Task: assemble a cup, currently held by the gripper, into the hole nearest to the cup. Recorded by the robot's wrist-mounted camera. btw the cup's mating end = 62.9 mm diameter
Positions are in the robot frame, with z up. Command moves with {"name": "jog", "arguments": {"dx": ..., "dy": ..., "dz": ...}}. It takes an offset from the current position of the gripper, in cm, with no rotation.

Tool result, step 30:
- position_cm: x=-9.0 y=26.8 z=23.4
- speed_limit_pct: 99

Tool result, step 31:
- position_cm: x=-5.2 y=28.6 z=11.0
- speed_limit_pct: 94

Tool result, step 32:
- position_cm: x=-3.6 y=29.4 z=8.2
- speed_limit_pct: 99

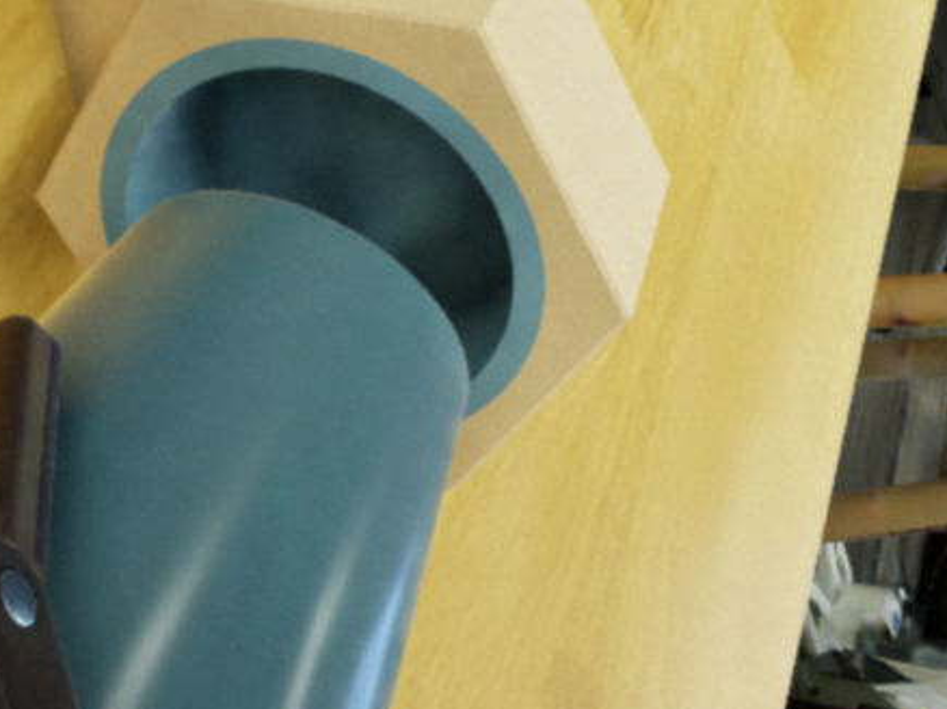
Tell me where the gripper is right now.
x=-3.6 y=29.4 z=8.2
